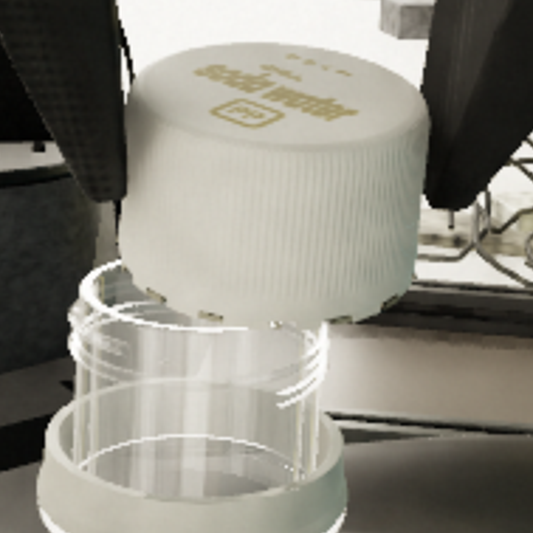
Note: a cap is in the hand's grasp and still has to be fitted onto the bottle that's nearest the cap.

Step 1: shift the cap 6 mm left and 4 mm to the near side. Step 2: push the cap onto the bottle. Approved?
No. Swing the cap's back end 9.6° to the far side, pivoting on its leading end. Then make that move, and guide it straight on.
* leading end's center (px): (267, 256)
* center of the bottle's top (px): (202, 288)
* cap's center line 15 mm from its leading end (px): (277, 120)
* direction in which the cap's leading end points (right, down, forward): [-0.08, 0.91, 0.40]
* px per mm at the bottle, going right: 10.0
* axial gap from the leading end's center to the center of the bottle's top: 3 mm
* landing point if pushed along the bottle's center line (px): (266, 280)
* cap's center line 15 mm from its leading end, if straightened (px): (275, 113)
